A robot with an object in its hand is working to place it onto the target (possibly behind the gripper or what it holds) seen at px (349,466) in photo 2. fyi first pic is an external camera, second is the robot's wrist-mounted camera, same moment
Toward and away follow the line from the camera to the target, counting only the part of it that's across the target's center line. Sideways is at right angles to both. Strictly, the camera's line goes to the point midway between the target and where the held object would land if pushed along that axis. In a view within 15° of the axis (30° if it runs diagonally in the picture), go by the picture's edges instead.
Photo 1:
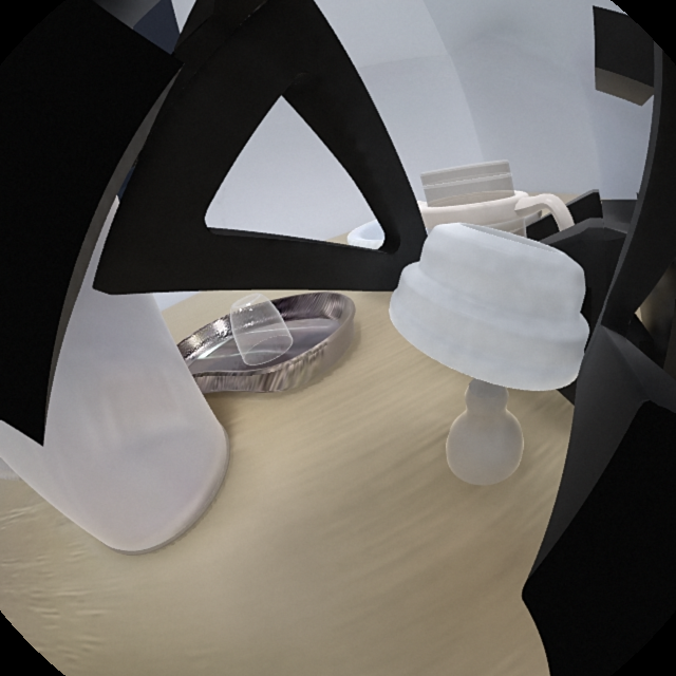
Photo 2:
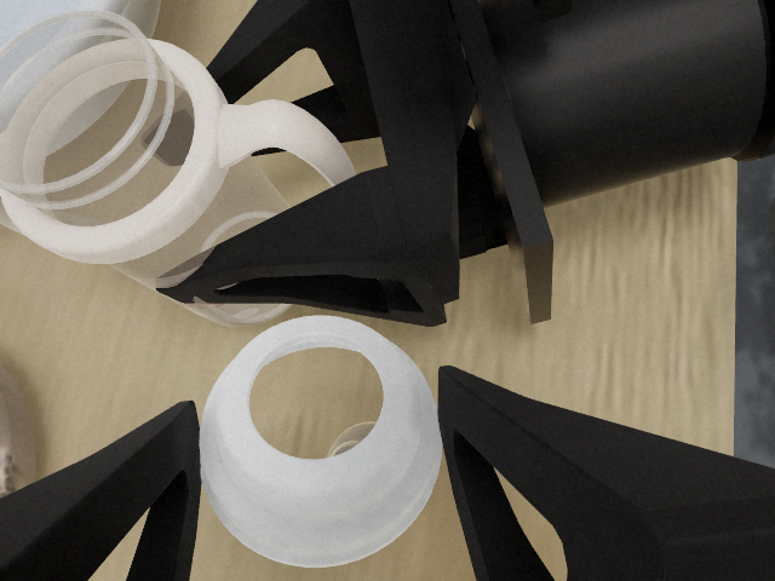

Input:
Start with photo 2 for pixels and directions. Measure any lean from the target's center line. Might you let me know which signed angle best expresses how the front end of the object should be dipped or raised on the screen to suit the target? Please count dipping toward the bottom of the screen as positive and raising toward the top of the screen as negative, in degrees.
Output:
-17°
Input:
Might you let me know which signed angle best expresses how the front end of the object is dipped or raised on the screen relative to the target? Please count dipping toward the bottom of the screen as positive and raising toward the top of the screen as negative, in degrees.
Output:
+17°
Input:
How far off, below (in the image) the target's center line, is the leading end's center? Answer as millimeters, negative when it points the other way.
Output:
-5.3
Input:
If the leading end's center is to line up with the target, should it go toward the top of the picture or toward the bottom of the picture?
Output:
down
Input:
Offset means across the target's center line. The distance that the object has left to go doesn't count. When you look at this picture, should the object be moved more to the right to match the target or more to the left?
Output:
right
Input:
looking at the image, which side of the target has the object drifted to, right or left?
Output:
left
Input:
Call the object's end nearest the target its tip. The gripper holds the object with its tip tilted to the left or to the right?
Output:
The tip is tilted to the left.
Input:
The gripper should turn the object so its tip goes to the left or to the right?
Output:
So the tip goes to the right.
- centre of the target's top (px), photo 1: (486, 383)
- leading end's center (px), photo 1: (487, 328)
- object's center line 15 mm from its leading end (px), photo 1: (503, 272)
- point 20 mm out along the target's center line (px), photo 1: (483, 314)
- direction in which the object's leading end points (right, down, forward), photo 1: [-0.08, 0.87, 0.48]
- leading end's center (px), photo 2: (322, 439)
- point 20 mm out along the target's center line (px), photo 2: (325, 464)
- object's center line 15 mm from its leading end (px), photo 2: (319, 411)
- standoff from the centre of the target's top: 12.8 mm
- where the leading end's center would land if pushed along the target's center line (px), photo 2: (337, 443)
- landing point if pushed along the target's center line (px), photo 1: (489, 369)
